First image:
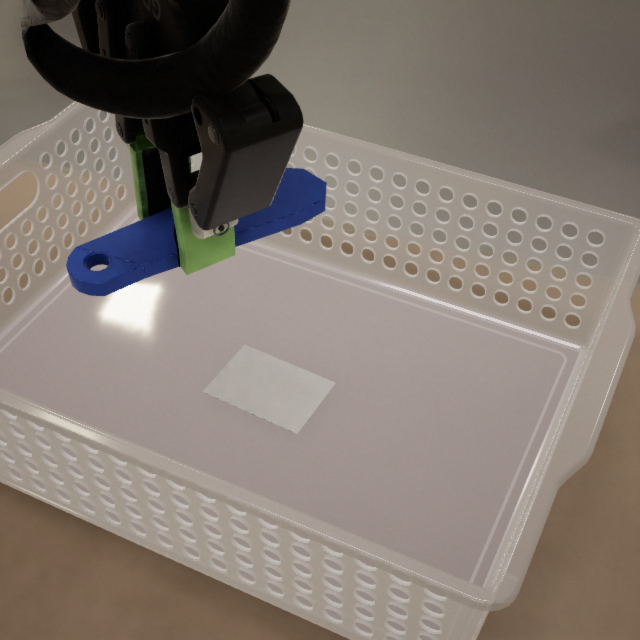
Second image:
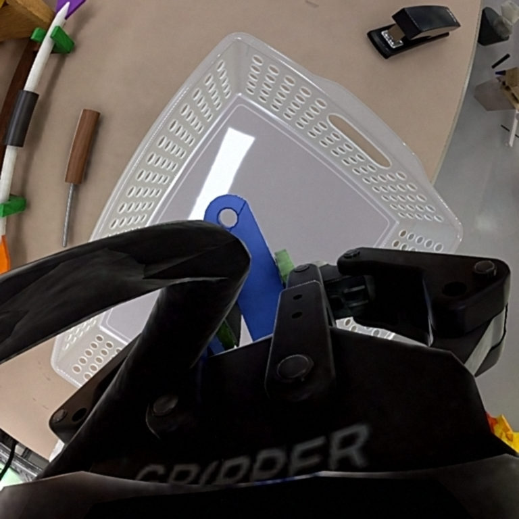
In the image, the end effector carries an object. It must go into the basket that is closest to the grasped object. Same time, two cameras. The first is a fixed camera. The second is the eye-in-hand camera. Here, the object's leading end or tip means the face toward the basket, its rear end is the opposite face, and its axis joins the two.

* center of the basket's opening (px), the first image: x=255, y=266
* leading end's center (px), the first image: x=203, y=237
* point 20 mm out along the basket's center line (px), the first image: x=254, y=227
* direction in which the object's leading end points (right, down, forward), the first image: [-0.01, 0.67, 0.74]
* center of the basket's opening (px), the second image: x=242, y=316
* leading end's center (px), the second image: x=258, y=293
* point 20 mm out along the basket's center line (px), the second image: x=243, y=333
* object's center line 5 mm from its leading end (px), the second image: x=258, y=296
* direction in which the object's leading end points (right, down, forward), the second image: [0.00, -0.24, 0.97]
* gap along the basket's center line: 10.5 mm
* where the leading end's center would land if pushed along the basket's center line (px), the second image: x=257, y=286
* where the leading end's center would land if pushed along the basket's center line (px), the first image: x=205, y=257
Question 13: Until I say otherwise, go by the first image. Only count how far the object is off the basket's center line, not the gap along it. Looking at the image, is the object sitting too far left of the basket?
Yes
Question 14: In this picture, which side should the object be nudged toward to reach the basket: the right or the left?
It should be nudged toward the right.
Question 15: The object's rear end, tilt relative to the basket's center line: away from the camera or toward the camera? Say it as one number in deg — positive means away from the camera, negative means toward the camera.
-5
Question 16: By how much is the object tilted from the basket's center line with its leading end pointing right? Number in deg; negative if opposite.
+1
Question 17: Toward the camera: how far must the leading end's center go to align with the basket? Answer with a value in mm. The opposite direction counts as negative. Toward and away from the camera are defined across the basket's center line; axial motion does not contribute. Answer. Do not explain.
+7.8
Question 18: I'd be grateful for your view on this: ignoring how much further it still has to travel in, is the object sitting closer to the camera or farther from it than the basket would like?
farther
